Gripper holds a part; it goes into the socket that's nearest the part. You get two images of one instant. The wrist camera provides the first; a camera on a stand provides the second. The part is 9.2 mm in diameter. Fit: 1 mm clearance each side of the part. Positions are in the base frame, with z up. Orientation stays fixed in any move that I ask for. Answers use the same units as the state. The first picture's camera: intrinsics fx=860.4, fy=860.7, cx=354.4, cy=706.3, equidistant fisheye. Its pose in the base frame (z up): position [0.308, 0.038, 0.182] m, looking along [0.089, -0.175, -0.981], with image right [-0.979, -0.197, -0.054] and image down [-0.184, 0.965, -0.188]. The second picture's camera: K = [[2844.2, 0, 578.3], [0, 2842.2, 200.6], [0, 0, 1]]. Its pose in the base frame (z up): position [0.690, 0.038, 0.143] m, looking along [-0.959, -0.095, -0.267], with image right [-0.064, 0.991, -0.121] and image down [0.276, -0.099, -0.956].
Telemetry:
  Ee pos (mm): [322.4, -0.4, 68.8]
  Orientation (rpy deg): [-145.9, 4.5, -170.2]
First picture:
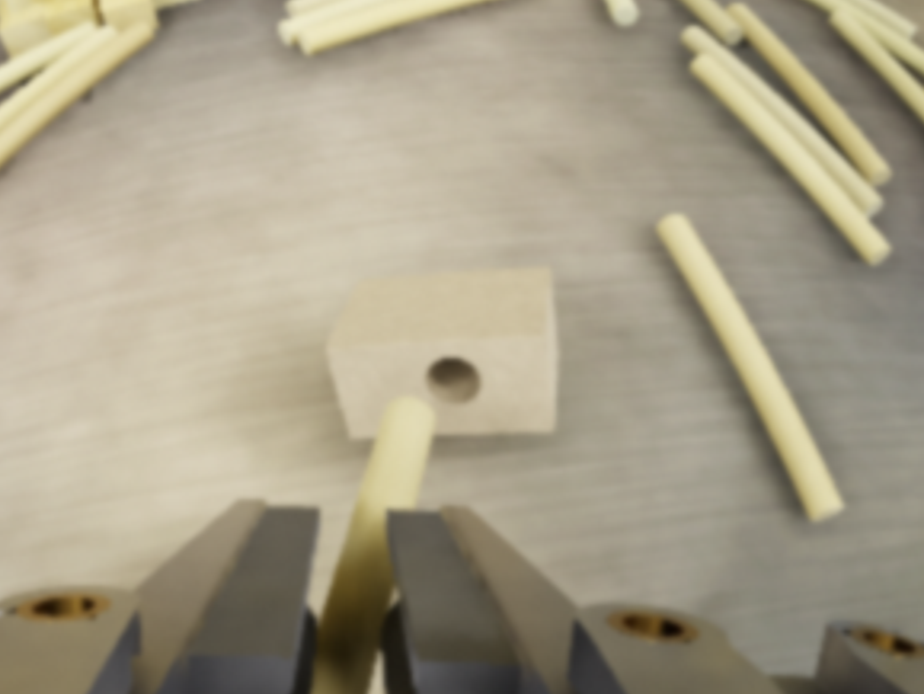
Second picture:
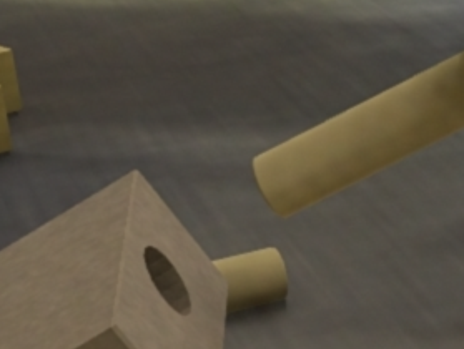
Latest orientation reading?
[-145.9, 4.5, -170.2]
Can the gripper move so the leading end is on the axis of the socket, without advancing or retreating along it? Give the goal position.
[316.6, 1.6, 64.5]
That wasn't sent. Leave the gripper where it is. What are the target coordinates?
[322.4, -0.4, 68.8]
